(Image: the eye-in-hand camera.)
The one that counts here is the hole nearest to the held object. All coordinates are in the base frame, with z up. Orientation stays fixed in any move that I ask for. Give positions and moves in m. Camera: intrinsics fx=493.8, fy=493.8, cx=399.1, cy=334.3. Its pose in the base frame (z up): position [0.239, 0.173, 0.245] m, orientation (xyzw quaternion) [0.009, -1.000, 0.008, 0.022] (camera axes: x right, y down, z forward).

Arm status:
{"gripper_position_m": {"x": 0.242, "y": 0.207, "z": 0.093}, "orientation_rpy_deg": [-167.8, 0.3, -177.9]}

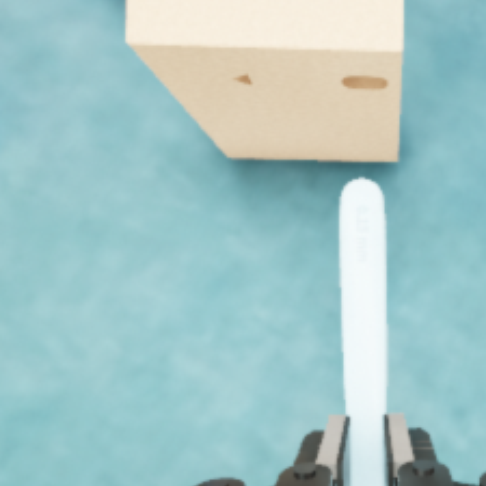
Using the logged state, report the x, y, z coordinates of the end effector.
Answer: {"x": 0.242, "y": 0.207, "z": 0.093}
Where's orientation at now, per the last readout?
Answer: [-167.8, 0.3, -177.9]
